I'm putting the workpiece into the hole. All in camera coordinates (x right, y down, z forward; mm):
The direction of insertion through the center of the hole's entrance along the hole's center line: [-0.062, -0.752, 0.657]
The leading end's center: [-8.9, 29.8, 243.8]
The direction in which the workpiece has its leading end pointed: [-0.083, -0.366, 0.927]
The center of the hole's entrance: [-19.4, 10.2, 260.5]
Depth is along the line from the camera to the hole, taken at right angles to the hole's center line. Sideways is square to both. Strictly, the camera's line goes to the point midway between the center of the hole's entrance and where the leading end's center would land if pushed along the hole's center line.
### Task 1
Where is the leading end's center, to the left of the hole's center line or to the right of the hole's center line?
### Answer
Right
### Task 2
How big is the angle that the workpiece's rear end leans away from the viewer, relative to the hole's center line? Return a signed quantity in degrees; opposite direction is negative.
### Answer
-27
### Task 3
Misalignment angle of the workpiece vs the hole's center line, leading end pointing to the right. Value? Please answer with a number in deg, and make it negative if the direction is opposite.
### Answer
-1
